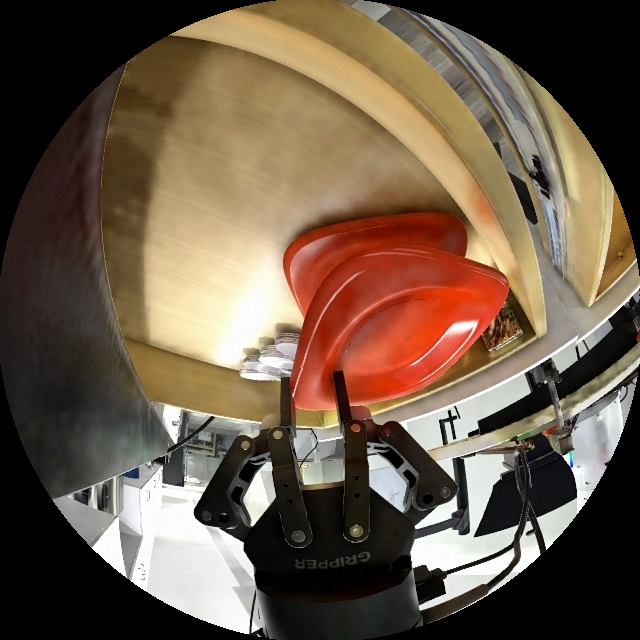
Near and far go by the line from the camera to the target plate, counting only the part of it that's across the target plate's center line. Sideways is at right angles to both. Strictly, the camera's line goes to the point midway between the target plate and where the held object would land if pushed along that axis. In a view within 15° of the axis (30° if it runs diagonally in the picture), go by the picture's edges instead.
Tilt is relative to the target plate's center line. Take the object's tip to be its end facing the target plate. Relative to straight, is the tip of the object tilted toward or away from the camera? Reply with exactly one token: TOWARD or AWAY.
AWAY
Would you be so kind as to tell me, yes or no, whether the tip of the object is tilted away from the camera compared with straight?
Yes
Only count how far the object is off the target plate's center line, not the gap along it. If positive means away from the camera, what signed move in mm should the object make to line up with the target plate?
+17.9 mm
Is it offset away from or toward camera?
Toward
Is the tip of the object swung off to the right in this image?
No.
